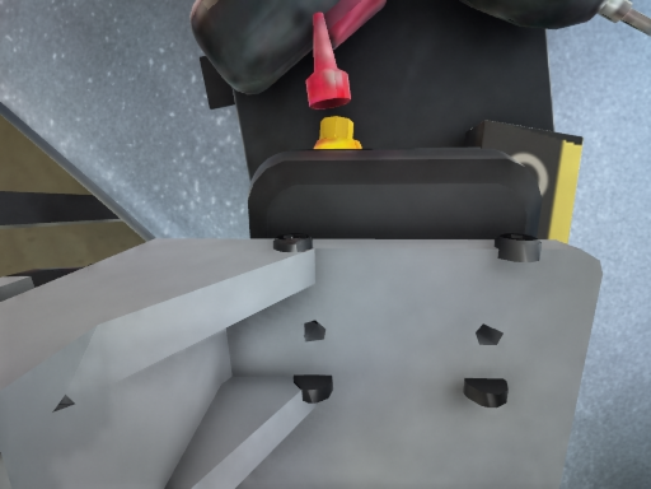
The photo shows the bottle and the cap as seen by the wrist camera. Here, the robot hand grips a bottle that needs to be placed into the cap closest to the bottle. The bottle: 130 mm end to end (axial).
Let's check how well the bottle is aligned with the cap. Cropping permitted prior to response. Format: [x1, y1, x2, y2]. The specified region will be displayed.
[290, 40, 420, 170]
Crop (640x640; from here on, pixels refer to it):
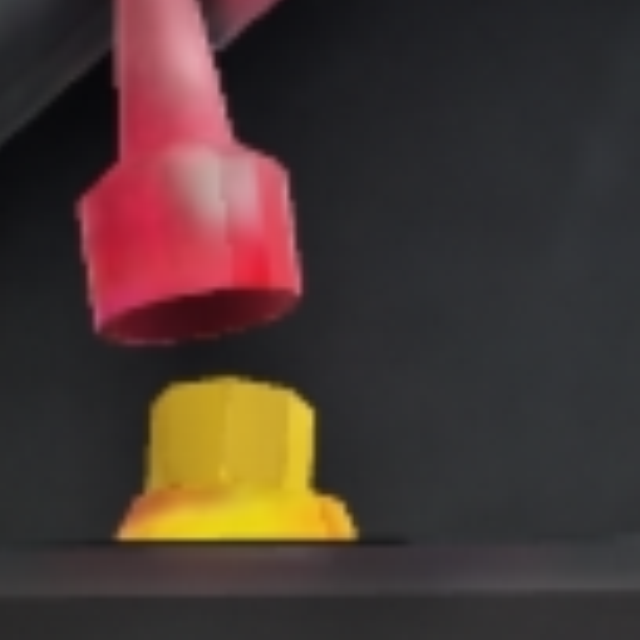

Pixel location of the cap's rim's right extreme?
(285, 301)

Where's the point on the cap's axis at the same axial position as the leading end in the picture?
(210, 418)

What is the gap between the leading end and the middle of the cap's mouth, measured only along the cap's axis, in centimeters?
0.96 cm

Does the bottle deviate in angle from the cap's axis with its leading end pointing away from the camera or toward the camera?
Away

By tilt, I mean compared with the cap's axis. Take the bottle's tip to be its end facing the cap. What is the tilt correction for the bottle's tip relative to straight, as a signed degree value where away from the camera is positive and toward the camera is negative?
-11°

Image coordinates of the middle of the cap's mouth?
(198, 313)

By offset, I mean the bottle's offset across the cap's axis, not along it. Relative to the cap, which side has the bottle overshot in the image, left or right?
Right

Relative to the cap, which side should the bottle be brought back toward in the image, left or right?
Left

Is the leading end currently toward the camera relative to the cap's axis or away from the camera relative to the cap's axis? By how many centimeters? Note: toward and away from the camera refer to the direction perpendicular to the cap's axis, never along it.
Can't tell exactly from this view: somewhere between 0.50 cm toward and 0.60 cm away. I'd look again from closer, or from another side.

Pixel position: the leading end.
(232, 409)

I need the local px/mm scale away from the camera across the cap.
2.4

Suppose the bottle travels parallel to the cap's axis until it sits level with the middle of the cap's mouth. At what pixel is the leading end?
(220, 302)

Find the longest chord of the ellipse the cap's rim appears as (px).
175 px

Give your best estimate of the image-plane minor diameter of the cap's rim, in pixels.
41 px

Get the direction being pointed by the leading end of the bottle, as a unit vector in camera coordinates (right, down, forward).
[0.05, -1.00, -0.01]

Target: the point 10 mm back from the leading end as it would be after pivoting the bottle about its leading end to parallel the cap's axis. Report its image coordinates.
(244, 518)
